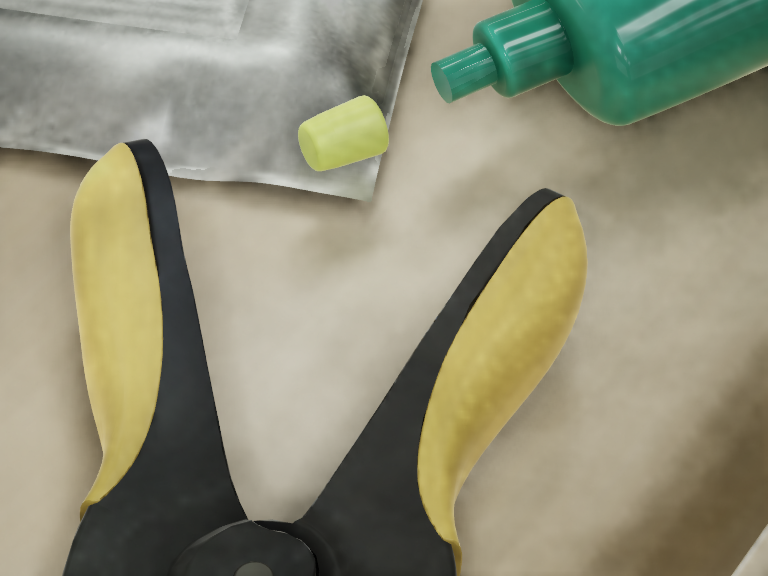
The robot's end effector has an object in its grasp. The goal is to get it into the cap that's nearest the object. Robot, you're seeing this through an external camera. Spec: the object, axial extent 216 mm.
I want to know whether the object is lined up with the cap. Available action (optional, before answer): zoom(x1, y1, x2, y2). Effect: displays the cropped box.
zoom(280, 0, 560, 280)
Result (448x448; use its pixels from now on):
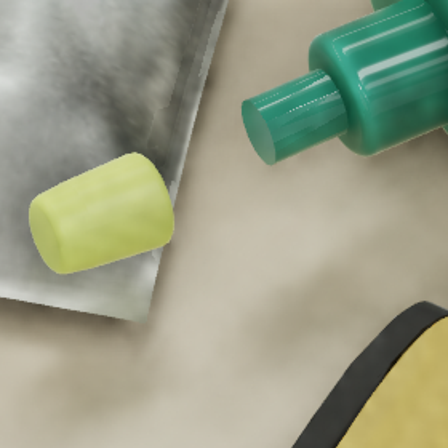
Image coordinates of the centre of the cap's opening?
x=153, y=197
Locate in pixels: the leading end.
x=258, y=132
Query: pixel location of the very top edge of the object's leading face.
x=244, y=99
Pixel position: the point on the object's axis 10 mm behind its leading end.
x=329, y=102
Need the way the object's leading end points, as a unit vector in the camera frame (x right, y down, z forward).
[-0.88, 0.40, -0.24]
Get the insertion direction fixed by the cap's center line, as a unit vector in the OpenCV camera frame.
[-0.88, 0.35, -0.34]
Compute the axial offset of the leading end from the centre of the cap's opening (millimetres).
14.6
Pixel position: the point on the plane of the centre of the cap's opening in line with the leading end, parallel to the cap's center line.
x=152, y=170
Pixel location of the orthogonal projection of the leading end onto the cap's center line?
x=257, y=159
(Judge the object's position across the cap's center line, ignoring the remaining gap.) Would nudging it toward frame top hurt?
Yes
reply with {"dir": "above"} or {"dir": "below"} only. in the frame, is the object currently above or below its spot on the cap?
{"dir": "above"}
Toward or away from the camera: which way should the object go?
Away from the camera
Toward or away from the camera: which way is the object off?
Toward the camera
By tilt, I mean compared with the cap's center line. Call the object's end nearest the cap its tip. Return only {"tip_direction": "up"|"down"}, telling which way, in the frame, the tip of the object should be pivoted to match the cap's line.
{"tip_direction": "up"}
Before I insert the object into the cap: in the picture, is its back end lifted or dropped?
Lifted
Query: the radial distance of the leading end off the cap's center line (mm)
4.1
